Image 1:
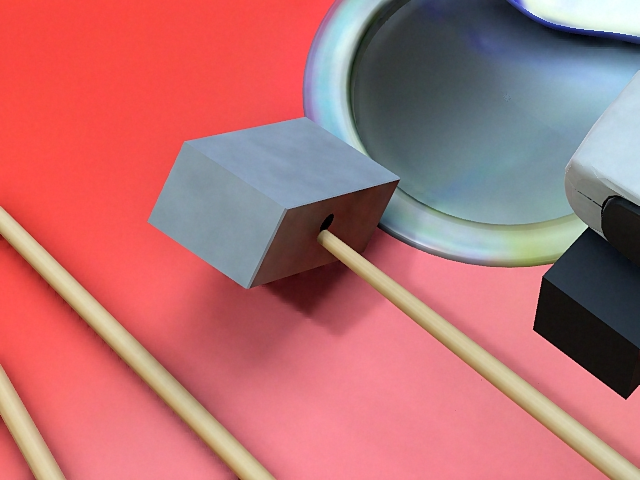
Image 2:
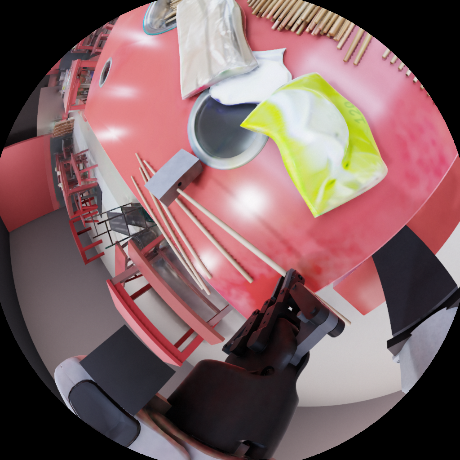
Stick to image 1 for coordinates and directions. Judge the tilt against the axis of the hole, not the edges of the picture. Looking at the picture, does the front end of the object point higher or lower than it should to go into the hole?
higher
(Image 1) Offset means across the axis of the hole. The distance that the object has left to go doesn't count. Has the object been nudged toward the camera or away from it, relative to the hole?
Toward it
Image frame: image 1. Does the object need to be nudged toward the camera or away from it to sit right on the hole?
Away from it
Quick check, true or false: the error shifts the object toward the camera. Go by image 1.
True
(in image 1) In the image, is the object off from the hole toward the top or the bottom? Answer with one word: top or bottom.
bottom
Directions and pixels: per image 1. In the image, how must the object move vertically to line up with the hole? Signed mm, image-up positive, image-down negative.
+3.6 mm
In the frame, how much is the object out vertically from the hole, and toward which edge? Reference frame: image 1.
3.6 mm, toward the bottom edge
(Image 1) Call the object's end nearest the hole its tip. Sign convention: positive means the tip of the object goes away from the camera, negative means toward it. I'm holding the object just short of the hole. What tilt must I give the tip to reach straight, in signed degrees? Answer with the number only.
4
